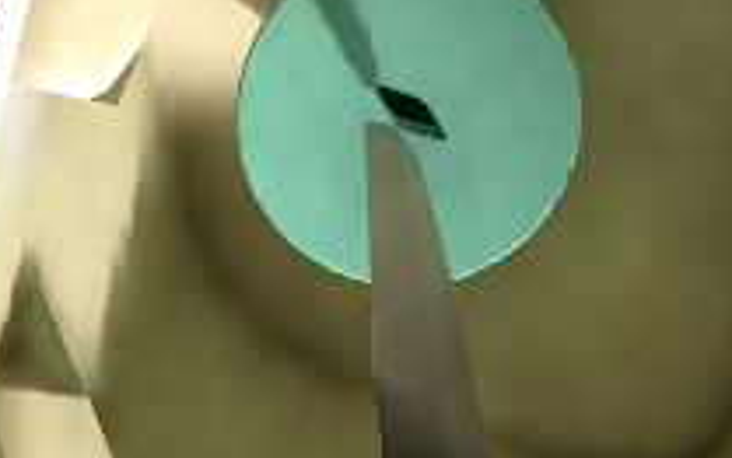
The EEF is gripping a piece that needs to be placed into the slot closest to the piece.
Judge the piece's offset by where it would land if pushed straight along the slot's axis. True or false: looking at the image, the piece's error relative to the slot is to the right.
False

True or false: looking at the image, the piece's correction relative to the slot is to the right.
True

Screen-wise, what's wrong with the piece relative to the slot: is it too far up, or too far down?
It's too far down on the screen.

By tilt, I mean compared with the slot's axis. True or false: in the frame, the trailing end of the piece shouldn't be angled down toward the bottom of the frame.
True

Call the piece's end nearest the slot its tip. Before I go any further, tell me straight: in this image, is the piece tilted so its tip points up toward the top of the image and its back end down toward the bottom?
Yes

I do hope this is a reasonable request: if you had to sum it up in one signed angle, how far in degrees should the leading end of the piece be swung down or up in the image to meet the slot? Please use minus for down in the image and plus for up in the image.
-8°
